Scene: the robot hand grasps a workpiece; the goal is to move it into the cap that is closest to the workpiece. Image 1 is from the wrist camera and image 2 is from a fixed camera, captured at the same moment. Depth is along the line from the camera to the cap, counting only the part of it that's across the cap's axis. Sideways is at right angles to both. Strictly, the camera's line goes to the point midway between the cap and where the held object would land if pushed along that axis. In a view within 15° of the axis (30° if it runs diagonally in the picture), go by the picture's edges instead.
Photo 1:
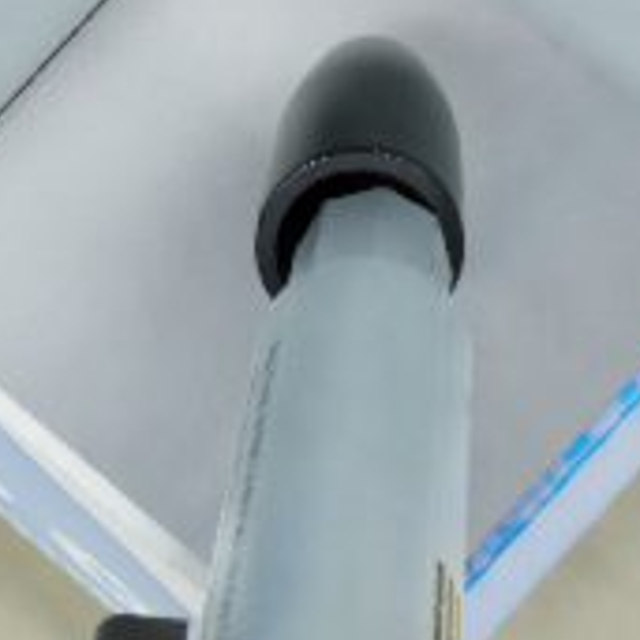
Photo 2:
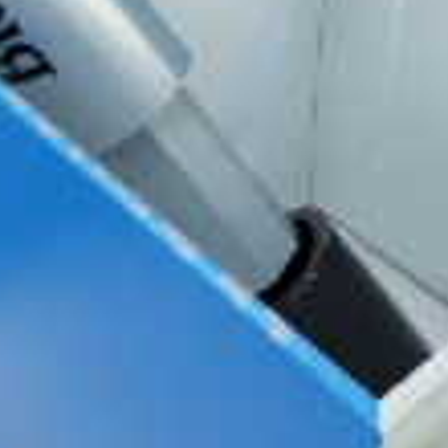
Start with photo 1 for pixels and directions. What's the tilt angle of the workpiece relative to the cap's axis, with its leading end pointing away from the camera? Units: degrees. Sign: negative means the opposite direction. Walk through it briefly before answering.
If it were straight, the workpiece would be seen about 22° from end-on
It's seen about 21° from end-on
Its rear end leans 22 - 21 = 1° towards the camera, so its leading end points away from the camera
So: 1
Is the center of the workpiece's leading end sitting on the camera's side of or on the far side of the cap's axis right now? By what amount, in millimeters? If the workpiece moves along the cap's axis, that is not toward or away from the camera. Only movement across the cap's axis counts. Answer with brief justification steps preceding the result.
Photo 1: leading end at (373, 261), cap at (359, 251)
Photo 2: leading end at (250, 262), cap at (263, 266)
Let g be the gap along the axis, d the offset away from photo 1's camera, and s the offset to the right in photo 1
s ≈ 1.5 mm
In photo 1 it looks 1.0 mm out along the axis: 0.38 g + 0.93 d - 0.01 s = 1.0
In photo 2 it looks 1.5 mm out along the axis: 0.87 g + 0.29 d - 0.4 s = 1.5
Solving: g = 2.4 mm, d = 0.1 mm
So: 0.1 mm to the far side
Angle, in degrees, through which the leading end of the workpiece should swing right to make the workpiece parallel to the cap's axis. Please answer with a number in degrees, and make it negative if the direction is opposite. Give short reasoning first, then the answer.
Leading end at (373, 261)
50 mm back along its center line: (347, 467)
If it were straight, that would be at (358, 476)
The difference has a component of 12.3 px left
At about 11.21 px/mm, that's 12.3 / 11.21 = 1.1 mm
Its rear end leans asin(1.1 / 50) = 1° that way, so its leading end points right
So: -1
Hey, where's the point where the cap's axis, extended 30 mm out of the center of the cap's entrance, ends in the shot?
(350, 369)
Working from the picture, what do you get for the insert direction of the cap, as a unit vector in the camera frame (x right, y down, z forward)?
[0.09, -0.53, 0.84]
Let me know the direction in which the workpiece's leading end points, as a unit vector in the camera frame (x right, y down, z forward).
[0.11, -0.52, 0.85]
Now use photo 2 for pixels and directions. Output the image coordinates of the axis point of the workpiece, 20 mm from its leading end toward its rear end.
(163, 159)
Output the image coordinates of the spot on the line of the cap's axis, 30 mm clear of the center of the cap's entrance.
(128, 114)
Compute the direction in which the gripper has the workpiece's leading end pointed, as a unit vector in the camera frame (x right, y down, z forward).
[0.58, 0.75, 0.31]
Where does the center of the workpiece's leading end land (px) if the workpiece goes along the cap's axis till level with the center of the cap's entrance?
(261, 274)
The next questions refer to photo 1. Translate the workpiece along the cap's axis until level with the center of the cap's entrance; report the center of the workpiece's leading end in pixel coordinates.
(373, 252)
